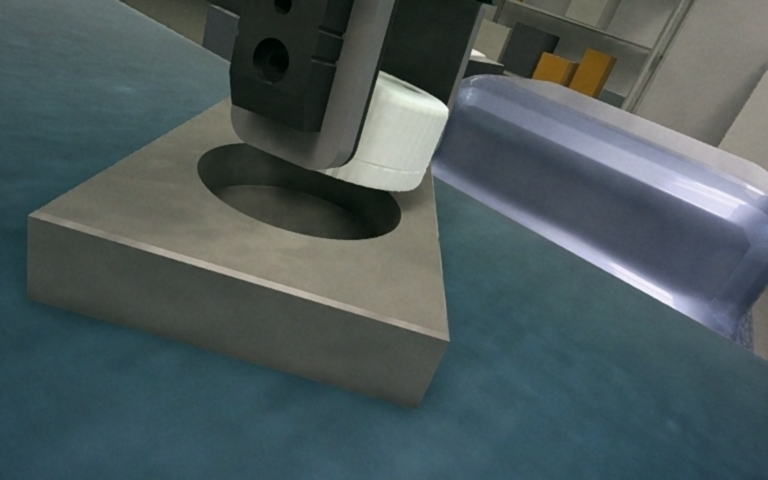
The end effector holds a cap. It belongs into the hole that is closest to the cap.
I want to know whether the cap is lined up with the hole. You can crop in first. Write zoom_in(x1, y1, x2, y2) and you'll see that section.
zoom_in(90, 0, 510, 420)
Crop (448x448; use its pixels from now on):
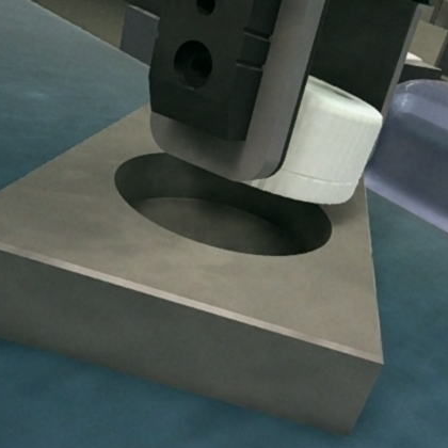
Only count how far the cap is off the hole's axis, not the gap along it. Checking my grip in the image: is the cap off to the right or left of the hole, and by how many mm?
Right, 3.6 mm
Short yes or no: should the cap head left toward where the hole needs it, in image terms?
Yes
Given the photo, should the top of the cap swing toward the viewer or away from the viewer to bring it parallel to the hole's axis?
Toward
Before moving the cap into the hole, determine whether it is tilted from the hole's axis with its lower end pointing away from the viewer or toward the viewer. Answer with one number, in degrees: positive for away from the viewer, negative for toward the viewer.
-4
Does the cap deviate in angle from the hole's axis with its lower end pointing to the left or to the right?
Left
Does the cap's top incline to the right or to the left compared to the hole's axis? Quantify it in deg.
Right, 4°
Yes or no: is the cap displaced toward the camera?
No
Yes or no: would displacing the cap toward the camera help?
Yes
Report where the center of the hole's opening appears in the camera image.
(228, 197)
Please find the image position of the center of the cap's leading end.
(258, 159)
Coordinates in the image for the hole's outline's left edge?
(119, 166)
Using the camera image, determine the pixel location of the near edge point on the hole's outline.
(213, 246)
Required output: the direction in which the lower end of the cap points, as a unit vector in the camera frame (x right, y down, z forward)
[-0.37, 0.86, 0.35]
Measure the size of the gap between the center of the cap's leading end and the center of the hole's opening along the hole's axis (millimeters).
5.8 mm
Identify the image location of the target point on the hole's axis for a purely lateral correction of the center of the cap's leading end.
(236, 170)
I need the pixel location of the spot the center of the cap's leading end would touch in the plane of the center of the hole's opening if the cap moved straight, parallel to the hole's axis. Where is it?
(251, 184)
